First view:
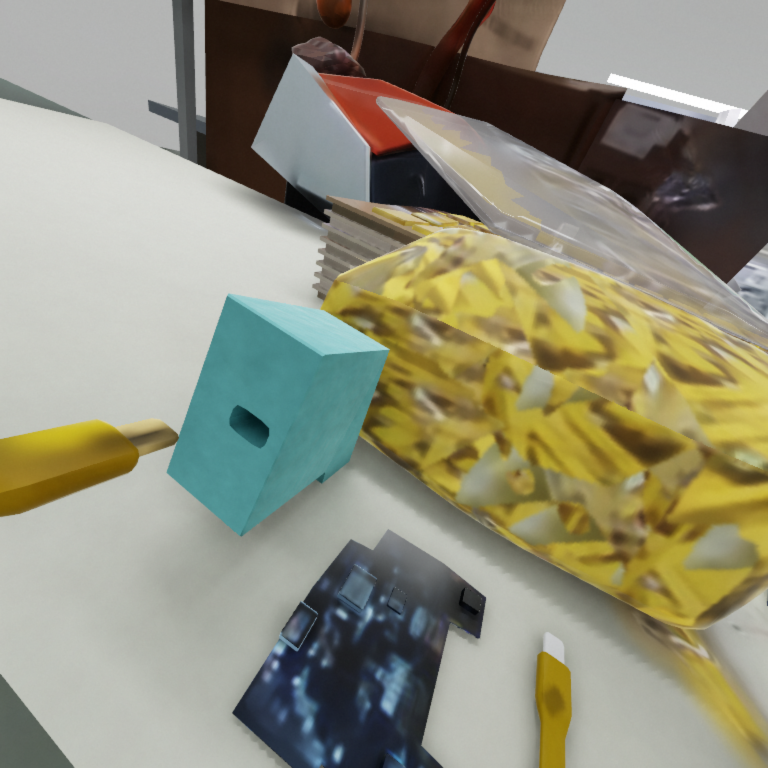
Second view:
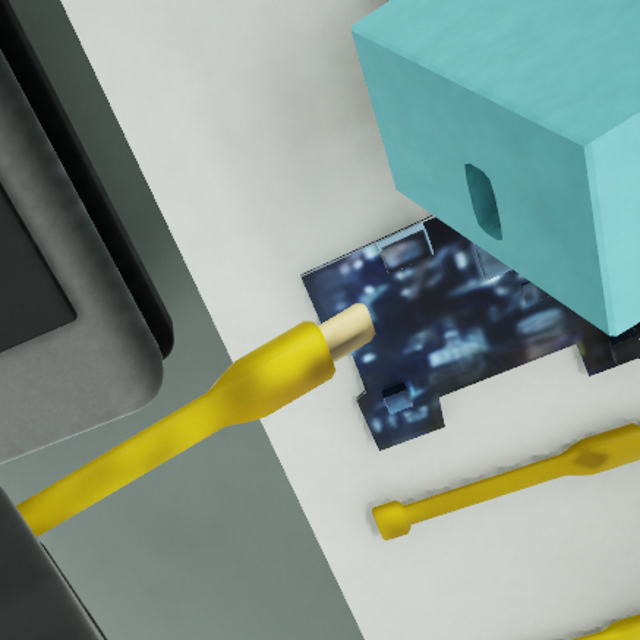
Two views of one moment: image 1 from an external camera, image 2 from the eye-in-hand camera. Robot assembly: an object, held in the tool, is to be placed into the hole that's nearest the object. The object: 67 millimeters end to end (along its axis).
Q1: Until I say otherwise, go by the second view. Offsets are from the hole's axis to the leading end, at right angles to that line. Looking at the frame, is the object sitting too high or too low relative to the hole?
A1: Too low

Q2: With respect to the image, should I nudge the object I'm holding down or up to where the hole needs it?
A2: up

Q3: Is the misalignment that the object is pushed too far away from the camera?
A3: No

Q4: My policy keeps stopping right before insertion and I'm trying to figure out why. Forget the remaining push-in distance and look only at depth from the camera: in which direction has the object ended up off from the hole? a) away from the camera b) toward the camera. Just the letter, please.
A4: b

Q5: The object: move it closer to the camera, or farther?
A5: Farther
